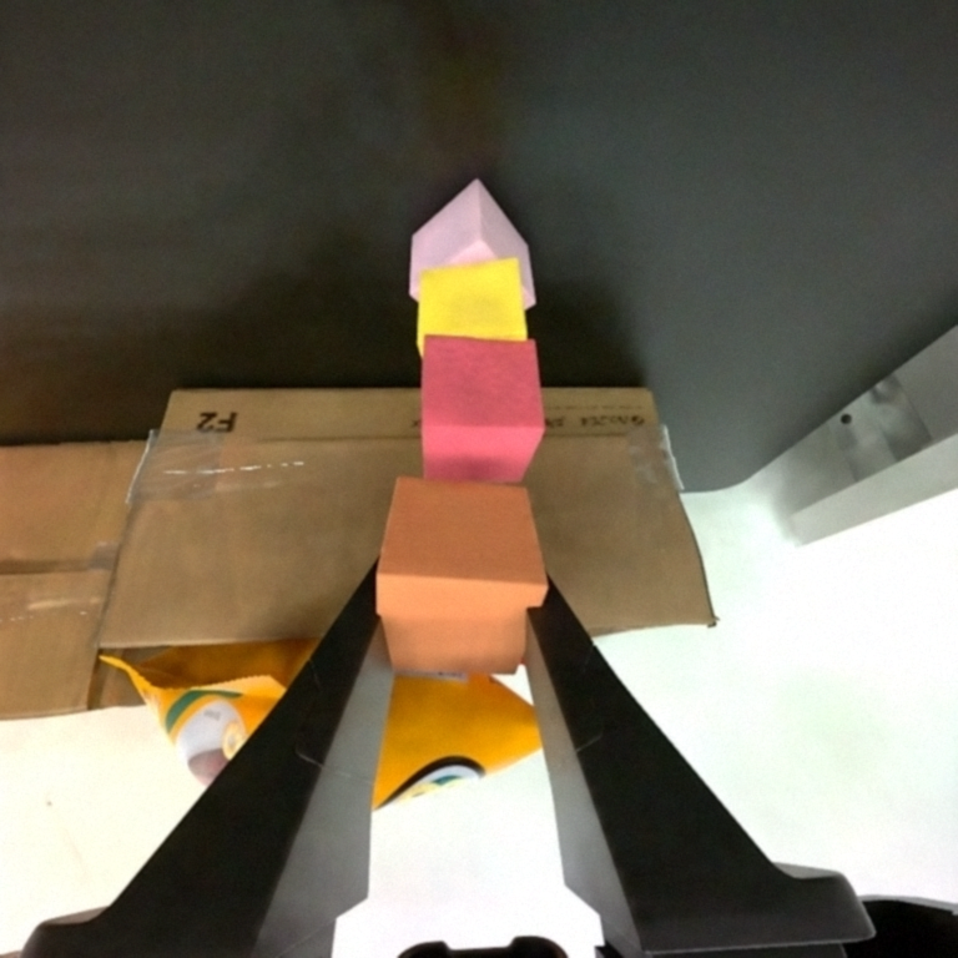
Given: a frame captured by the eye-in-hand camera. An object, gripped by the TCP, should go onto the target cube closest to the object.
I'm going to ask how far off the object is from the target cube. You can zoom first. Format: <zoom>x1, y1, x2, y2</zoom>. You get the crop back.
<zoom>300, 360, 640, 700</zoom>
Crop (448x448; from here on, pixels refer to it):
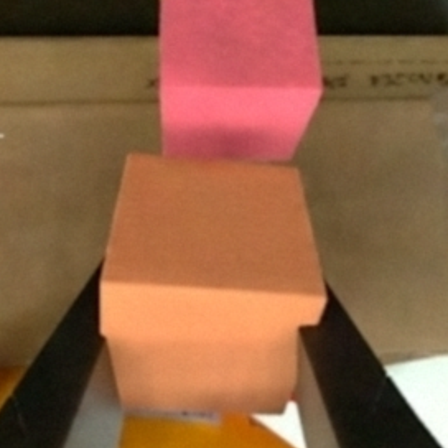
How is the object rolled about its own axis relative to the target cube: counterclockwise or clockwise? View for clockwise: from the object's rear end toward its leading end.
clockwise
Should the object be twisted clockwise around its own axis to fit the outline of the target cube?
no
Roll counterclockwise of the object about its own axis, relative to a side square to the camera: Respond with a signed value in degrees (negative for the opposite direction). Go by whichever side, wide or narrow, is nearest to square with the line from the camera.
-6
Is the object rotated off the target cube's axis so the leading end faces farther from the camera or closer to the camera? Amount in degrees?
farther, 30 degrees
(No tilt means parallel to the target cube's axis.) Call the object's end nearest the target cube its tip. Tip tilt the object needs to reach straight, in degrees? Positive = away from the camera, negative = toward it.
-30°
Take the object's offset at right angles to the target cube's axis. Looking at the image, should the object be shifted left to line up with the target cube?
No
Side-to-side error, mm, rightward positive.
-7.3 mm
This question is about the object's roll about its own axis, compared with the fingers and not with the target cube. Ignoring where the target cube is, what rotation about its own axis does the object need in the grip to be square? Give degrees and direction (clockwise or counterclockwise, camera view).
10° counterclockwise
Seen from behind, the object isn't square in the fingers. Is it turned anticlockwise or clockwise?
clockwise
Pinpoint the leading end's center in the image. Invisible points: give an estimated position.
(205, 220)
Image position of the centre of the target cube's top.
(234, 130)
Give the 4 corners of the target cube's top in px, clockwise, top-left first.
(159, 87), (325, 91), (291, 162), (162, 161)
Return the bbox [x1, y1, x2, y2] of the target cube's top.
[159, 87, 325, 162]
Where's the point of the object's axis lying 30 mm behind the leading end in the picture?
(204, 334)
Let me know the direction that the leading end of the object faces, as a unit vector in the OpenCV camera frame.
[-0.04, -0.58, 0.81]
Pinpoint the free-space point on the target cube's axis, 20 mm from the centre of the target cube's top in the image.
(238, 208)
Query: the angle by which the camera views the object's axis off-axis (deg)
42 degrees
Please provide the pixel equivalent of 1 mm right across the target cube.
4.1
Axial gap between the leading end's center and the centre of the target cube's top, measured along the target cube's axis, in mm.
22.5 mm
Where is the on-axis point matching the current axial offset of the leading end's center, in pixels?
(238, 219)
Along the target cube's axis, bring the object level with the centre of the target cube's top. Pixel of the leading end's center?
(204, 131)
